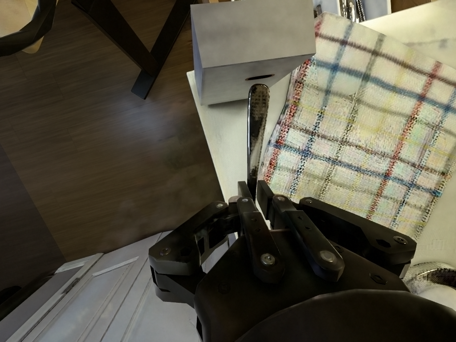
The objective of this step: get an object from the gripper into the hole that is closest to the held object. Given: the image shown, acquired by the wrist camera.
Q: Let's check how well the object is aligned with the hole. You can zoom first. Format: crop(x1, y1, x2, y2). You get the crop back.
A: crop(190, 20, 330, 160)
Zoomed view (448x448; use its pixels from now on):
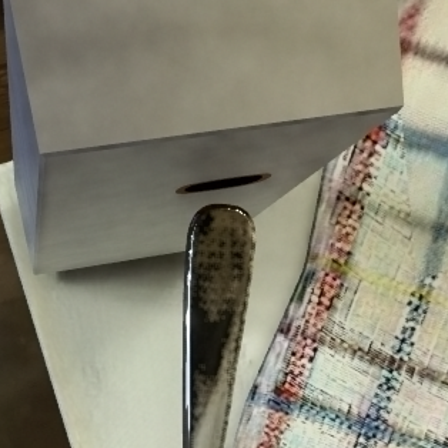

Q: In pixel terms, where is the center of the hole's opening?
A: (223, 183)

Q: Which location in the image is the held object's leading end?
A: (224, 203)

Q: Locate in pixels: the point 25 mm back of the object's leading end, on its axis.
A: (216, 303)

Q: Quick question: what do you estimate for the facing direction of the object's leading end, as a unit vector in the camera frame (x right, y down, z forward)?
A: [0.05, -0.96, -0.26]

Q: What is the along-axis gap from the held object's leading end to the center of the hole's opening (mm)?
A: 4

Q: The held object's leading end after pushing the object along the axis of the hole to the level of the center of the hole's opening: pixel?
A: (222, 186)

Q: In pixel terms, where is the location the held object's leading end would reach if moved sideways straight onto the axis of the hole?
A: (225, 202)

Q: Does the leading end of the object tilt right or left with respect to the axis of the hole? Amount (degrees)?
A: 13° right

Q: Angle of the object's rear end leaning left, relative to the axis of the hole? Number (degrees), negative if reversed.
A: 13

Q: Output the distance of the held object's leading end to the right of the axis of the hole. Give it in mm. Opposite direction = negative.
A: 0

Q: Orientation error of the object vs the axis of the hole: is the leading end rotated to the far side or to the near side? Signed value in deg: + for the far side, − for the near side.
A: 0

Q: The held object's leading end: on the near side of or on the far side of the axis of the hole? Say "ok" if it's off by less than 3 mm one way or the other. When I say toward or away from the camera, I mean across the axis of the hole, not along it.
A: ok
